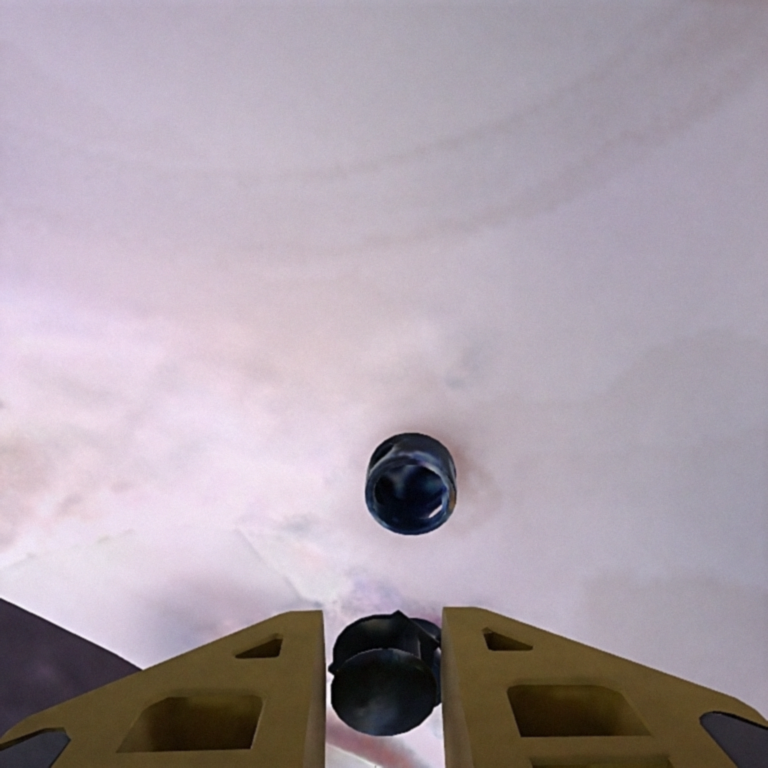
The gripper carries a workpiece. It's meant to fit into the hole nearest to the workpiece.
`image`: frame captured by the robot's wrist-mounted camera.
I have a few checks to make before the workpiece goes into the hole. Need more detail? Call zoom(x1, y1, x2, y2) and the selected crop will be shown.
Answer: zoom(240, 380, 610, 750)
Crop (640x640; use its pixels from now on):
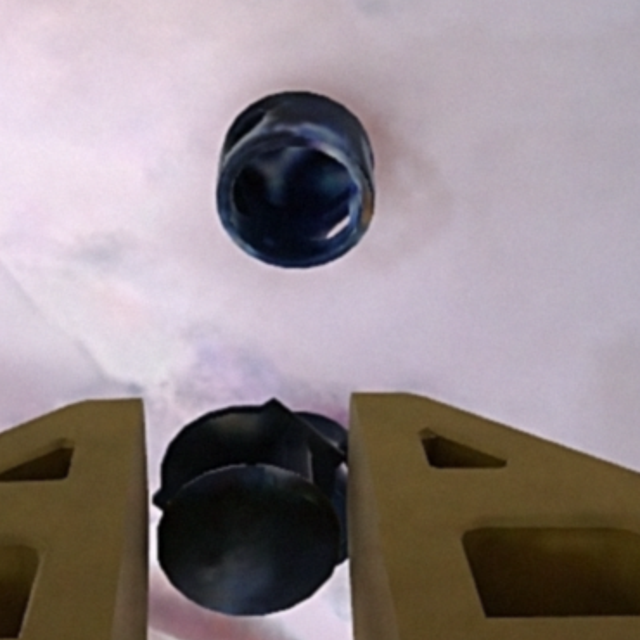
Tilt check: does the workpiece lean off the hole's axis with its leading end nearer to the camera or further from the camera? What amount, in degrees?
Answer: 1° further
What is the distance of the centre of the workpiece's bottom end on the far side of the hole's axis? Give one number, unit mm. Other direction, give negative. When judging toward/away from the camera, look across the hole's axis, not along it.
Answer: 0
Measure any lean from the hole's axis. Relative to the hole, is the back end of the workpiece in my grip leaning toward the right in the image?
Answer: Yes
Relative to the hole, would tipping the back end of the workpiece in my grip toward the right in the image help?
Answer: No
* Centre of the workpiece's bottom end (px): (247, 472)
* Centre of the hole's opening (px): (294, 205)
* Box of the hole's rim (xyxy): [229, 148, 360, 260]
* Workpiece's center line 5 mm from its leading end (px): (248, 522)
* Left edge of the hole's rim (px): (229, 200)
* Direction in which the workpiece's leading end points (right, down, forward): [-0.02, -0.39, 0.92]
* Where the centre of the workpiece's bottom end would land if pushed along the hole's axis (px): (269, 205)
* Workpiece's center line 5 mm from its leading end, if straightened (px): (243, 523)
